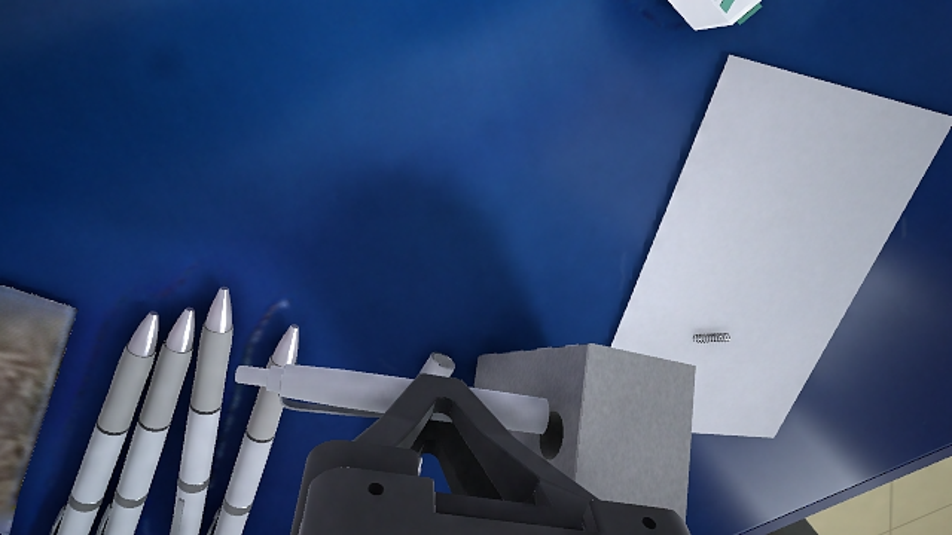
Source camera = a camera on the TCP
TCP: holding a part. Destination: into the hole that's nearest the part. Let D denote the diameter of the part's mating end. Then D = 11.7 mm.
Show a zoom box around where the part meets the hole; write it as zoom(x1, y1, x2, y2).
zoom(450, 350, 610, 510)
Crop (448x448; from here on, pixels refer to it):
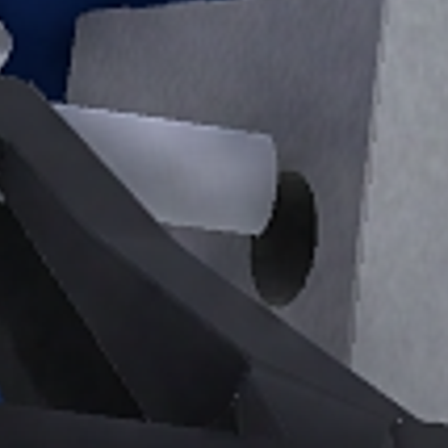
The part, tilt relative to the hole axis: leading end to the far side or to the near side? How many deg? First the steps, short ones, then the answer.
Leading end at [260, 184]
10 mm back along its center line: [177, 173]
If it were straight, that would be at [183, 171]
The difference has a component of 6.7 px to the far side
At about 3.87 px/mm, that's 6.7 / 3.87 = 1.7 mm
Its back end leans asin(1.7 / 10) = 10° that way, so its leading end points to the near side
So: Near side, 10 degrees
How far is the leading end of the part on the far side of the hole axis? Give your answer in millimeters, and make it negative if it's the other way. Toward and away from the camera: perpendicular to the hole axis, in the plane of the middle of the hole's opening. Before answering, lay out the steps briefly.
Leading end at [260, 184], hole at [282, 238]
Gap along the axis ≈ 1.9 mm
Pushed straight in, it lands at [275, 187]
Its miss has a component of 13.5 px to the far side
Scale that way ≈ 4.29 px/mm
Offset = 13.5 / 4.29 = 3.1 mm
So: +3.1
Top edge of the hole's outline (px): [291, 168]
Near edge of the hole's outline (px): [316, 244]
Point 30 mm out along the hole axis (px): [39, 200]
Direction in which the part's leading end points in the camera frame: [0.97, 0.17, 0.19]
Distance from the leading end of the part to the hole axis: 6.3 mm
